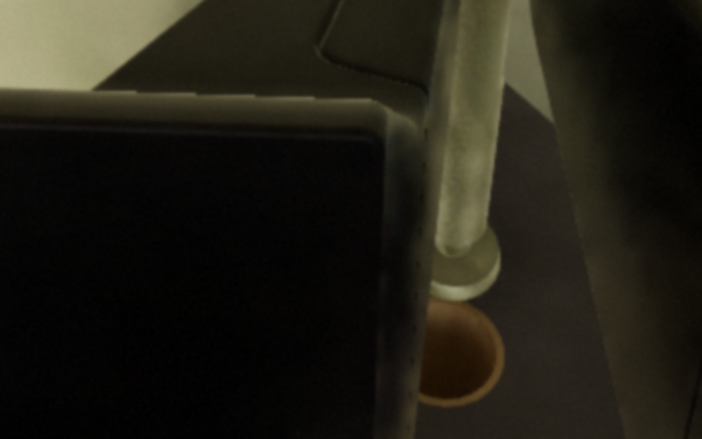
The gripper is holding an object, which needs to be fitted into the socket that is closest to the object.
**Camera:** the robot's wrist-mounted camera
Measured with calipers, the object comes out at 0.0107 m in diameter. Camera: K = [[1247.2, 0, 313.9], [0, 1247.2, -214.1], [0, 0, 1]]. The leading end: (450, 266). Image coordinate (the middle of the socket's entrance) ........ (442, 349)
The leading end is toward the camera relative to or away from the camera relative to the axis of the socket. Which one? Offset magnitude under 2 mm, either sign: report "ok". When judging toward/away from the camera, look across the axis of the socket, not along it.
ok
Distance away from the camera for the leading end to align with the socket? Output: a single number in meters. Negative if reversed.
-0.0015
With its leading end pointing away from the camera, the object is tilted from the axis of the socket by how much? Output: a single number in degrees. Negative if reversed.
+5
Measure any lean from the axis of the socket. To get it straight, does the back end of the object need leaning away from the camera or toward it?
Away from the camera
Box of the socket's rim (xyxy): [387, 302, 496, 399]
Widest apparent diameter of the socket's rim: 110 px
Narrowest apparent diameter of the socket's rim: 95 px
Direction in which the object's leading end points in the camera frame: [0.00, 0.82, 0.57]
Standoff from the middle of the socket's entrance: 0.0125 m
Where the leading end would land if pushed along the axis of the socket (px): (444, 338)
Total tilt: 5°
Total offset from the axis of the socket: 0.0015 m
